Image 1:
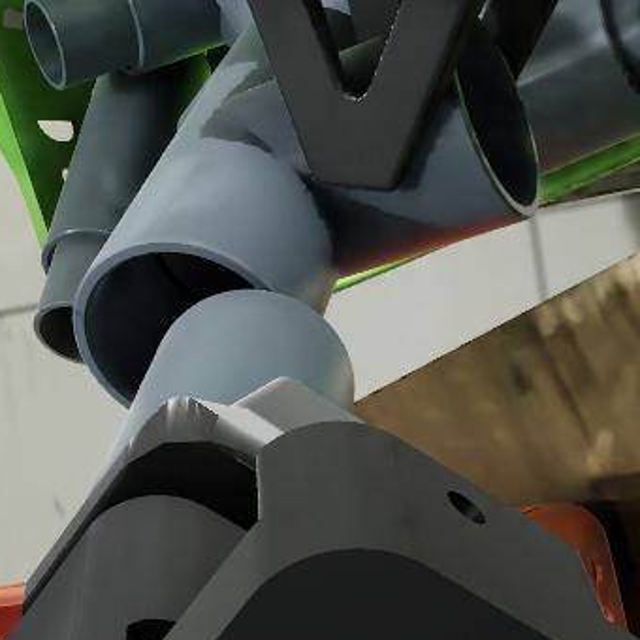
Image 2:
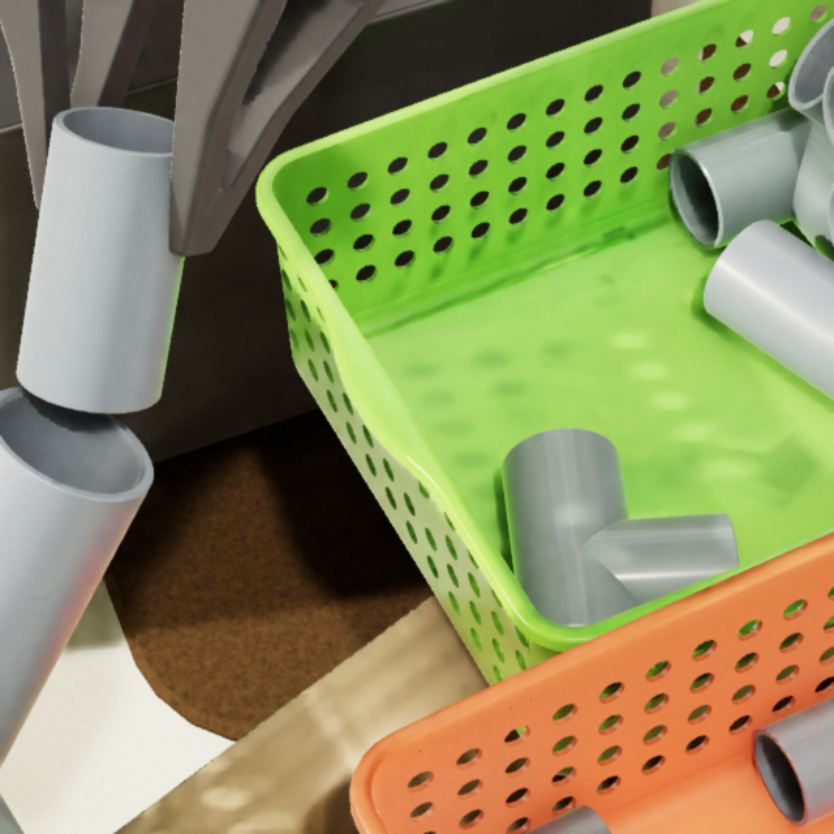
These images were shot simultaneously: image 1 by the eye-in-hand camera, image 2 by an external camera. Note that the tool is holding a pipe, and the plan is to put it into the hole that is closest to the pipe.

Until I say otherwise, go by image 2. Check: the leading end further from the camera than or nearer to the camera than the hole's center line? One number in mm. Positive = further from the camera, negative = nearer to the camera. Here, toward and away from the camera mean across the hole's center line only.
12.8
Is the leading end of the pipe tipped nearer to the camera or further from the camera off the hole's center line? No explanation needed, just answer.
nearer
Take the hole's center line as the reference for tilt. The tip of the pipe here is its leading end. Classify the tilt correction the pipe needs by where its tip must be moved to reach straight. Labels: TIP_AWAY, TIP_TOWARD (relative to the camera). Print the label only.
TIP_AWAY
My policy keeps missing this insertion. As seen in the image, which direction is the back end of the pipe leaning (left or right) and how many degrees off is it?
Left, 16.2 degrees
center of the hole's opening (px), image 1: [184, 342]
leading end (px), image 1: [253, 384]
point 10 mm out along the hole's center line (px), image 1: [166, 380]
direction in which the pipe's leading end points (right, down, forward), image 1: [0.15, -0.33, 0.93]
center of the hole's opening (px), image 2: [70, 441]
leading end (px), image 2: [89, 383]
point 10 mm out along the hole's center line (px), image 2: [89, 404]
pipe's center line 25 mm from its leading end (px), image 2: [106, 274]
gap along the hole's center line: 7.2 mm
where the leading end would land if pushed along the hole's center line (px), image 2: [75, 410]
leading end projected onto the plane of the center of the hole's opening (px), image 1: [264, 357]
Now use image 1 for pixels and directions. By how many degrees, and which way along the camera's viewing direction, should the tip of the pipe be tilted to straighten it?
16.7° toward the camera
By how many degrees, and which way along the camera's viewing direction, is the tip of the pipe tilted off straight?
16.7° away from the camera
